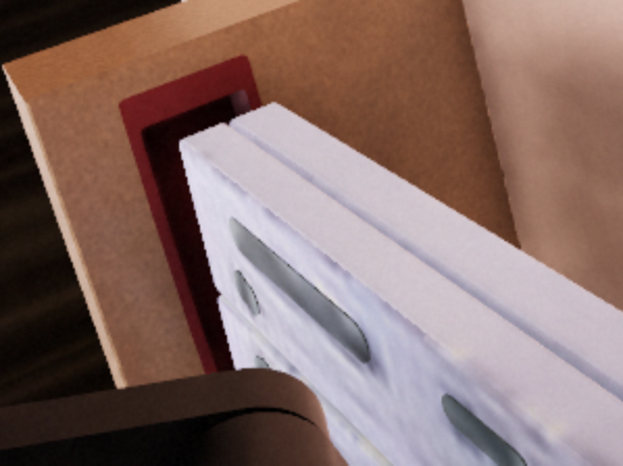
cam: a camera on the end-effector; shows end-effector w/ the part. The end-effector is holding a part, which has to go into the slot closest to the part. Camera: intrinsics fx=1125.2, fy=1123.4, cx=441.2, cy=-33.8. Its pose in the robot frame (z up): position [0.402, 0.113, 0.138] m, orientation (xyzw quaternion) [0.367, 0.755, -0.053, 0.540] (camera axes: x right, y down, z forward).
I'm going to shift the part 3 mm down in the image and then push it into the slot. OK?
No. Swing the part's rear end 7° left and 3° up in the image, pivoting on its leading end. Turn it 2° counterclockwise, as seen from its rear end. Then make that move, and slide it straight in.
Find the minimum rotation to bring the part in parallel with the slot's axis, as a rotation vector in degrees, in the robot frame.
[4, 4, 4]
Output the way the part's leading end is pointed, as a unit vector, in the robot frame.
[0.61, -0.79, 0.10]
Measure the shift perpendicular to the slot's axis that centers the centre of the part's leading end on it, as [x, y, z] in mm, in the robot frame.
[2.3, 2.0, 0.7]
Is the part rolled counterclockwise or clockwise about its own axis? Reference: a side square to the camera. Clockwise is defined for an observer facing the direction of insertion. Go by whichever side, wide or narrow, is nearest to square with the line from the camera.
clockwise
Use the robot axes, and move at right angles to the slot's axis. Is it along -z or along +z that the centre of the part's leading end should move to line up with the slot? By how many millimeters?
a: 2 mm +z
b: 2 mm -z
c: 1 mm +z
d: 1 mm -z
c
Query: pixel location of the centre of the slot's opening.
(236, 250)
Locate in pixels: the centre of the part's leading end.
(260, 262)
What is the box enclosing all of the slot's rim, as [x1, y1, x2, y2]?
[137, 88, 324, 407]
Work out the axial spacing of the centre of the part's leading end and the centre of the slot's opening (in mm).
15
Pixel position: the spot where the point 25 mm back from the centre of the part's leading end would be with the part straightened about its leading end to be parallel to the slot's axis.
(308, 316)
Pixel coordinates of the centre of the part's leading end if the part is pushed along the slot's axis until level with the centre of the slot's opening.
(235, 235)
